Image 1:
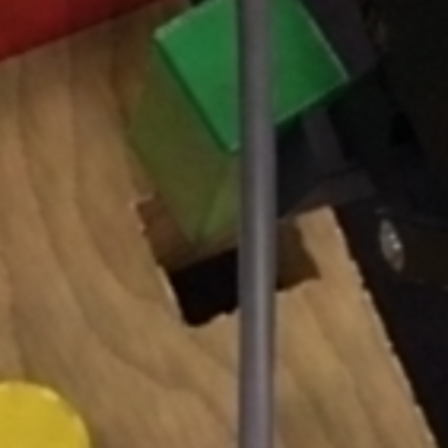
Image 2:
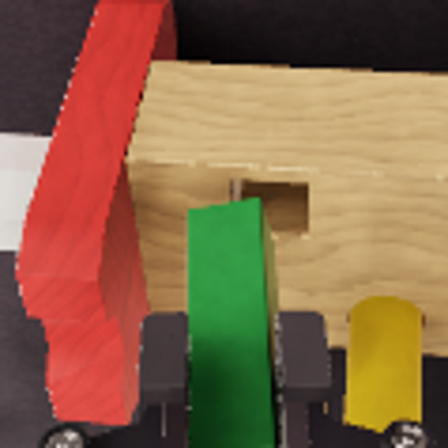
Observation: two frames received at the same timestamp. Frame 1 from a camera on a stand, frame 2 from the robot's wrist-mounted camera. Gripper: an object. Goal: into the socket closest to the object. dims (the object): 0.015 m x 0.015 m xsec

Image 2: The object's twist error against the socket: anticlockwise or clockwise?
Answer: The twist error is anticlockwise.

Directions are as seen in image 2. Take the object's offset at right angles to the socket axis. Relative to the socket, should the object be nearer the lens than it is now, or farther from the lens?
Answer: Farther

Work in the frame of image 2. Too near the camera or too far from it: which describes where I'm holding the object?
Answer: Too near the camera.

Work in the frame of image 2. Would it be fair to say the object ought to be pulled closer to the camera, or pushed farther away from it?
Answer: pushed

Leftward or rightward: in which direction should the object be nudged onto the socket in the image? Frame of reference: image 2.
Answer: Rightward

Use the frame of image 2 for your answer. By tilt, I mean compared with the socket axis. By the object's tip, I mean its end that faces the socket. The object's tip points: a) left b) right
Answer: a

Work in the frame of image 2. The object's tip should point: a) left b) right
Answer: b

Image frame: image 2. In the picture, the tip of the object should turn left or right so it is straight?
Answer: right

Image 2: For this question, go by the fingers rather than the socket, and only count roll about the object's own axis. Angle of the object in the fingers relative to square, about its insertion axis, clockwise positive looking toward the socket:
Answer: -13°

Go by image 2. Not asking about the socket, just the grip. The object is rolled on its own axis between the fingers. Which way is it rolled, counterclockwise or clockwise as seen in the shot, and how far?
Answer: Counterclockwise, 13°
